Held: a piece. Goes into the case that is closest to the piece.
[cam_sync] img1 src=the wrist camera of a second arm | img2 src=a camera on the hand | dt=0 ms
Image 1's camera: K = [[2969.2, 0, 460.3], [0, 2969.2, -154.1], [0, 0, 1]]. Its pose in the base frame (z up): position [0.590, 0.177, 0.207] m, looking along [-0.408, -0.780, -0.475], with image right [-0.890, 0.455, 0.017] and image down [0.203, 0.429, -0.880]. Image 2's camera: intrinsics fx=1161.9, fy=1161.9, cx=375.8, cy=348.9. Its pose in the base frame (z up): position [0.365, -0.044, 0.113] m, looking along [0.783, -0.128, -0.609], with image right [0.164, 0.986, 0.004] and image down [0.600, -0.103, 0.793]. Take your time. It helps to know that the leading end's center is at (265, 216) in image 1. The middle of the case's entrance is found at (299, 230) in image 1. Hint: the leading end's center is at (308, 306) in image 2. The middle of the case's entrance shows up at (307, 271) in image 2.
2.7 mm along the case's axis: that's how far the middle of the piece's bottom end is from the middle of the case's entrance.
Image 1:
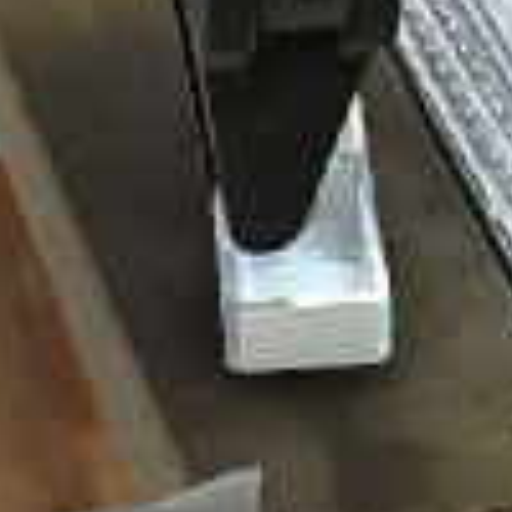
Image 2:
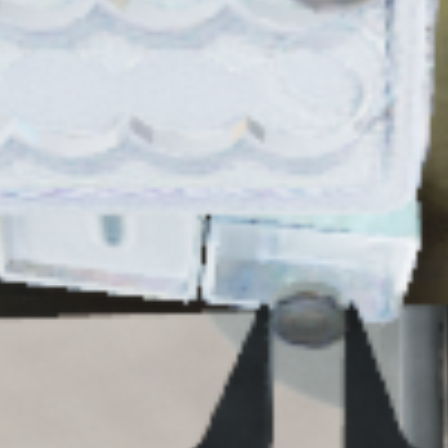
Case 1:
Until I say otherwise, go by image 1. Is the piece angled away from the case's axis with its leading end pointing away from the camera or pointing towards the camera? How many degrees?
away, 0.3°
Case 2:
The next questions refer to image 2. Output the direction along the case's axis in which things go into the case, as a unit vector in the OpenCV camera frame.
[0.00, -0.79, 0.61]
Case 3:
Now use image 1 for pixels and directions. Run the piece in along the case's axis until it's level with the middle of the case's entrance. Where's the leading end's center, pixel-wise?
(265, 236)
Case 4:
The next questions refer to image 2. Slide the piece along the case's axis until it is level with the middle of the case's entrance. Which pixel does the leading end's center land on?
(309, 290)
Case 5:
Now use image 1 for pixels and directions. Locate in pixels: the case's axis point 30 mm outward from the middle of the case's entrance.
(297, 2)
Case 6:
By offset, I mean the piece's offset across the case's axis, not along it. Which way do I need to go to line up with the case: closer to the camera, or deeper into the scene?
Deeper into the scene.
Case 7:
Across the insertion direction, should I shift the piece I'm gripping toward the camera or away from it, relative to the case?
I should shift it away from the camera.
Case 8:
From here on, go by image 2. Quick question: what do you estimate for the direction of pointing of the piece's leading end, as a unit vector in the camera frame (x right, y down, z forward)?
[-0.02, -0.76, 0.65]
